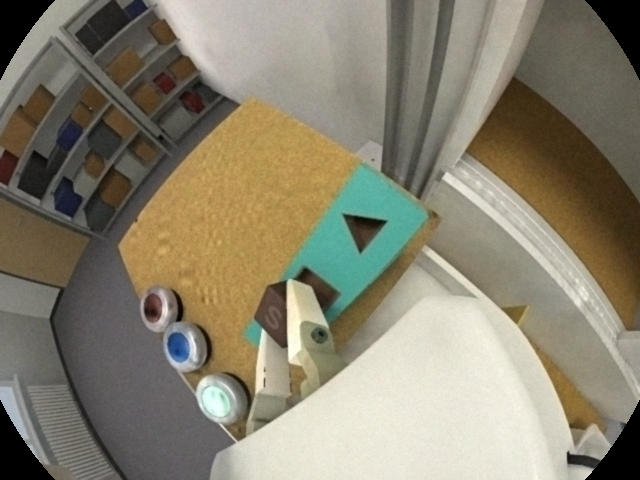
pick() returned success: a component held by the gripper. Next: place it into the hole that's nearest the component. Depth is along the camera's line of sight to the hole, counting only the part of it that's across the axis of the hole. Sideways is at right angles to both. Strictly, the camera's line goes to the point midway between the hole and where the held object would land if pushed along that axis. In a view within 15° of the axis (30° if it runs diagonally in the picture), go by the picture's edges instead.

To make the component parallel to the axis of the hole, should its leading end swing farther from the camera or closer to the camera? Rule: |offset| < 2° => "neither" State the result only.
closer
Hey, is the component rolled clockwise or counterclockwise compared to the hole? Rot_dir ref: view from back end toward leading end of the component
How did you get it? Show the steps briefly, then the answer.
Across its leading end, its midline runs from (289, 292) to (319, 319)
Matched to the hole, that would run from (290, 289) to (317, 322)
So it's rolled about 10° counterclockwise
=> counterclockwise
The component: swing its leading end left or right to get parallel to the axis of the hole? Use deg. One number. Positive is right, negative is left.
-19
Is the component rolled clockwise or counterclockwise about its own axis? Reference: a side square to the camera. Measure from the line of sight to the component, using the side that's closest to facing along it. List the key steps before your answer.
Across its leading end, its midline runs from (289, 292) to (319, 319)
Square to the camera, that would run from (294, 286) to (312, 325)
So it's rolled about 30° counterclockwise
=> counterclockwise
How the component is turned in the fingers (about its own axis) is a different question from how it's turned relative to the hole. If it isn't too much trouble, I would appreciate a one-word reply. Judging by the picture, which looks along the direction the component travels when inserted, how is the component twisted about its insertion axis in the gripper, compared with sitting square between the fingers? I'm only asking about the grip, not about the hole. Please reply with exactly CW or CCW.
CCW
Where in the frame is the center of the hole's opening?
(310, 293)
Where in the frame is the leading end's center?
(303, 305)
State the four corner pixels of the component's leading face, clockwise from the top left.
(297, 276), (329, 303), (310, 333), (281, 307)
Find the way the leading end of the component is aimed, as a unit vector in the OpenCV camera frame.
[0.54, -0.05, 0.84]
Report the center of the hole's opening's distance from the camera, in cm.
19.5 cm
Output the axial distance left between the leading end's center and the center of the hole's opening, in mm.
16.5
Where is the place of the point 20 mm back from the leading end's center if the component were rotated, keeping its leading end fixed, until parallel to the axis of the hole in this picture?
(292, 321)
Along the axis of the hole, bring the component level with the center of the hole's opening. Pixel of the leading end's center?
(311, 294)
